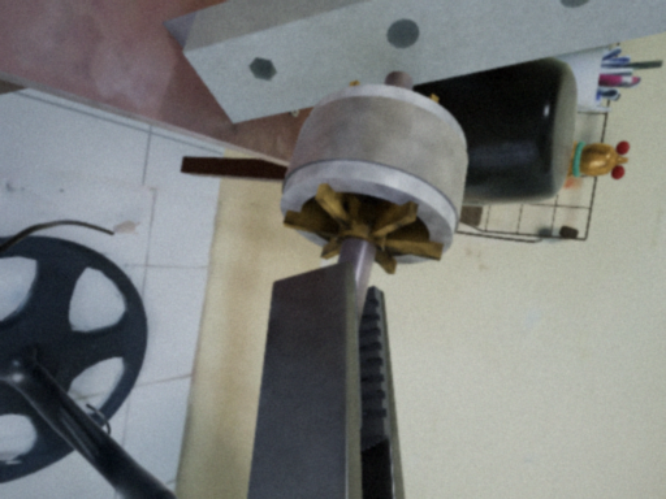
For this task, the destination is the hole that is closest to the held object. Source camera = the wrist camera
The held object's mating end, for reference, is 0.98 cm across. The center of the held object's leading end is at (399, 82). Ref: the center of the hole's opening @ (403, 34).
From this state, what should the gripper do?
Tilt the held object's back end 11° right and 4° to the near side, pivoting on its leading end. Move the held object 1.7 mm right and 8.9 mm to the far side. Then guide it straight in.
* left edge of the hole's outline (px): (386, 35)
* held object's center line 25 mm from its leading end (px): (384, 140)
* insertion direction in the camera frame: [0.07, -0.88, 0.47]
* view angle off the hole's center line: 35°
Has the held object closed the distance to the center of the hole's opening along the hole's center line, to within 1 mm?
no
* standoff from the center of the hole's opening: 38.6 mm
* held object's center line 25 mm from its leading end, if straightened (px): (399, 137)
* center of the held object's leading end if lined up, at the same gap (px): (404, 102)
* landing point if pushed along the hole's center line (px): (398, 13)
